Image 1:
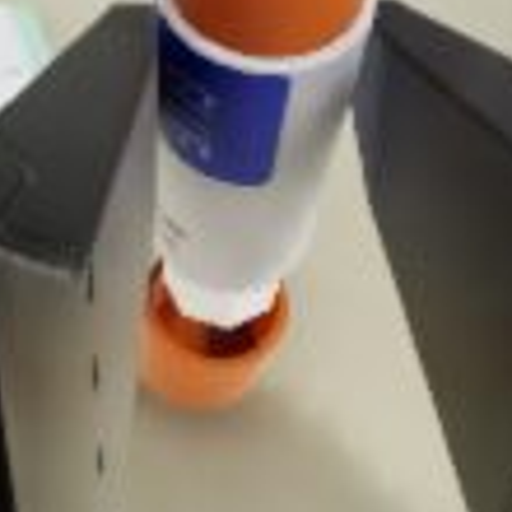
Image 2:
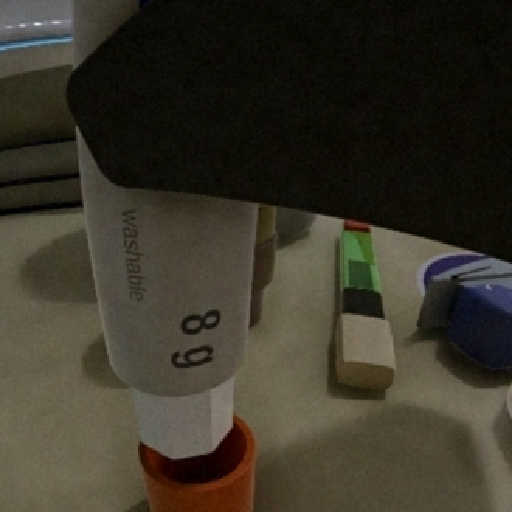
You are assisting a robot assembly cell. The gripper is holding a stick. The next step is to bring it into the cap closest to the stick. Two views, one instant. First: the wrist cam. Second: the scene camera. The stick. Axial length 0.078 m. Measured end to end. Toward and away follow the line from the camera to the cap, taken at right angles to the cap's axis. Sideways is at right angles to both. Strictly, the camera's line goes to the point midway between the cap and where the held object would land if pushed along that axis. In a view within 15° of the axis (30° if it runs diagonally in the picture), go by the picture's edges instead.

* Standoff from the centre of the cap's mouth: 5.7 mm
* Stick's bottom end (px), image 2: (184, 420)
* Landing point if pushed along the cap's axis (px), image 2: (186, 443)

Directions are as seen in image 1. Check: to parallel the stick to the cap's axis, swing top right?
Yes
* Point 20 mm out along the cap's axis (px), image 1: (242, 237)
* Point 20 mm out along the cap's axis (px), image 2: (190, 352)
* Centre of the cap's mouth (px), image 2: (196, 444)
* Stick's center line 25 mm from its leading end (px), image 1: (236, 189)

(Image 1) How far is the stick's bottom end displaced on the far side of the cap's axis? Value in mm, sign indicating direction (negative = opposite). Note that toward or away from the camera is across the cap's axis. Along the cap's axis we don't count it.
1.8

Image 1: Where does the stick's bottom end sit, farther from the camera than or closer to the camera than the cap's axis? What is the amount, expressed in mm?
1.8 mm farther

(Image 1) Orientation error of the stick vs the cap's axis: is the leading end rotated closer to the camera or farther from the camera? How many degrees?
4.2° farther

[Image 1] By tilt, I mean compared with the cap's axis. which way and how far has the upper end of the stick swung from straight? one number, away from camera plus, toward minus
-4.2°
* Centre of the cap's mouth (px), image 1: (216, 301)
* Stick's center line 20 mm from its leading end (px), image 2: (176, 328)
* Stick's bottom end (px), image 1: (222, 273)
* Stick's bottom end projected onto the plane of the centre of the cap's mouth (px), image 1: (216, 289)
